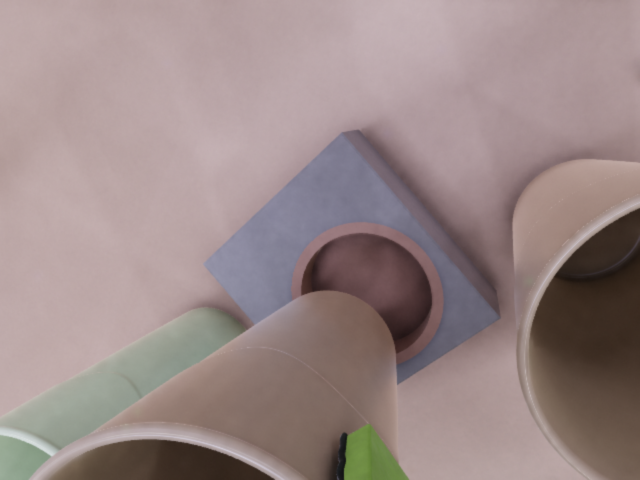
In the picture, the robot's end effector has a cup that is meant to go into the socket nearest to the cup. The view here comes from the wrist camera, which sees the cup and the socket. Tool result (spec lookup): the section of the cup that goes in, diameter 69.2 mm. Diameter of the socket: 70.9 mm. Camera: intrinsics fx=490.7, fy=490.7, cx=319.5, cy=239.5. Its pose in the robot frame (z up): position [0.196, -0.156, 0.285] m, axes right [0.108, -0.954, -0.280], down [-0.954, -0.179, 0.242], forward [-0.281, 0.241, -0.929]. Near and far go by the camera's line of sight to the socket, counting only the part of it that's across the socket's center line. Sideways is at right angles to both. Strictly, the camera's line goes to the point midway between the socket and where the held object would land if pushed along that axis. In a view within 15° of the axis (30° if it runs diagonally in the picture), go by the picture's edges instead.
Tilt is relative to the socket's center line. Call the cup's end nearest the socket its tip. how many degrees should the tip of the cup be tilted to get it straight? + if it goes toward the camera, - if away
+7°
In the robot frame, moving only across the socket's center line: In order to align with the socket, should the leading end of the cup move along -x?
no
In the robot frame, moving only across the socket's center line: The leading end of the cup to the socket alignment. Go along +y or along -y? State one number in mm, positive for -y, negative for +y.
+10.1
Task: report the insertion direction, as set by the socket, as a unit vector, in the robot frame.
[0.00, 0.00, -1.00]
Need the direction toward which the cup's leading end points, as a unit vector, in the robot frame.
[-0.12, 0.06, -0.99]
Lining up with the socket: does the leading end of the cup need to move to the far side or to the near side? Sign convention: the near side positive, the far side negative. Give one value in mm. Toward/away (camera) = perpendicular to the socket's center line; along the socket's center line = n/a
+27.3
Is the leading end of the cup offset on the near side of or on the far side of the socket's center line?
far side
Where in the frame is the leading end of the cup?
(331, 352)
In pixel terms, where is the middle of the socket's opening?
(364, 297)
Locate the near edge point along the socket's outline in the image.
(395, 242)
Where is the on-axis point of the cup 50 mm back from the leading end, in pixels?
(308, 395)
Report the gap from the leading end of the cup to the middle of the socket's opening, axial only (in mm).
19.9 mm
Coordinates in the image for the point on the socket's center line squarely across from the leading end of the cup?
(356, 311)
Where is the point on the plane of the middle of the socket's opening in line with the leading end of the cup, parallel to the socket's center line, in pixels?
(340, 336)
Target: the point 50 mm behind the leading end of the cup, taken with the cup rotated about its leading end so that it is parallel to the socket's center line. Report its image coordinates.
(300, 406)
